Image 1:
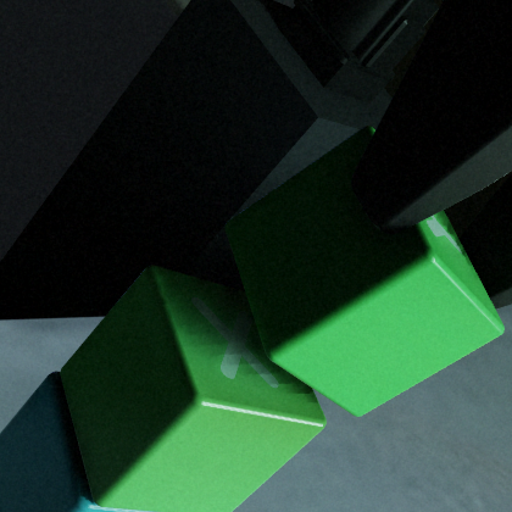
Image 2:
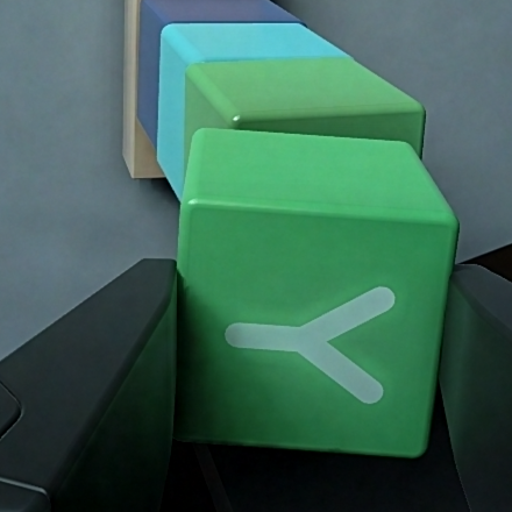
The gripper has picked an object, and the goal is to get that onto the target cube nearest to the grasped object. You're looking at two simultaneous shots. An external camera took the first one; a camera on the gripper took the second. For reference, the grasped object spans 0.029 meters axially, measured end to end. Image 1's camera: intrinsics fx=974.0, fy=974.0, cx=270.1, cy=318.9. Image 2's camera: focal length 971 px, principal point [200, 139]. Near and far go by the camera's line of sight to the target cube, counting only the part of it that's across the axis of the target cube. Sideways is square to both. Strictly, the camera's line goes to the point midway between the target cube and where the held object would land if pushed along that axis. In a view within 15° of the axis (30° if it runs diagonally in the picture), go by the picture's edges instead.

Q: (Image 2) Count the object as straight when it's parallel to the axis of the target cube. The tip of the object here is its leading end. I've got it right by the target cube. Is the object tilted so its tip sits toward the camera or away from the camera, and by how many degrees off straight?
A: Tip away from the camera, 13°

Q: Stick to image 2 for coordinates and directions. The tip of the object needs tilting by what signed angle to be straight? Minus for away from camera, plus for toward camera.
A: +13°

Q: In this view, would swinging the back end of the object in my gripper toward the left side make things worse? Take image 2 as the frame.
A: Yes

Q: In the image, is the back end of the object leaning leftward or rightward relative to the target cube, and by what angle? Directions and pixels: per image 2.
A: Leftward, 10°

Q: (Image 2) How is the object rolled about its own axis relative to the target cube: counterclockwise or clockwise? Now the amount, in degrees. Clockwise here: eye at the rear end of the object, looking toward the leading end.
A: Clockwise, 3 degrees

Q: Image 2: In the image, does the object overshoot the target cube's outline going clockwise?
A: Yes.

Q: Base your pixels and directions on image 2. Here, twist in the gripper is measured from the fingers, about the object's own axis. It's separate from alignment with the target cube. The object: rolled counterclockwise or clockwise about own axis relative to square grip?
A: Clockwise
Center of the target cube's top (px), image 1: [240, 343]
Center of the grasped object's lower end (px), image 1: [290, 322]
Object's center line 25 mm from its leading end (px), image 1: [416, 242]
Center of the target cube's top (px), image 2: [326, 206]
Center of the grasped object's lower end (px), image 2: [293, 235]
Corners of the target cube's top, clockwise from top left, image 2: [229, 114], [430, 103], [412, 289], [224, 308]
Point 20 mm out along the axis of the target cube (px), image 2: [383, 268]
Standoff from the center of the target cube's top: 6.0 mm
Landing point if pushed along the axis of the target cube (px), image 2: [280, 218]
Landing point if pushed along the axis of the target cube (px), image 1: [268, 345]

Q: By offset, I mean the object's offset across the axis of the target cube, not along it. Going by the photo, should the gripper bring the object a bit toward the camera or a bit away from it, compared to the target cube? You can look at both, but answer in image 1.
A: A bit toward the camera, 6.0 mm.

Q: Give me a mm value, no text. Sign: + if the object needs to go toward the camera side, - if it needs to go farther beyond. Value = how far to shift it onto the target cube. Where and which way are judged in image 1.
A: 6.0

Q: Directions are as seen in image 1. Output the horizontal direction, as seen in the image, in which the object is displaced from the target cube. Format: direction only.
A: right
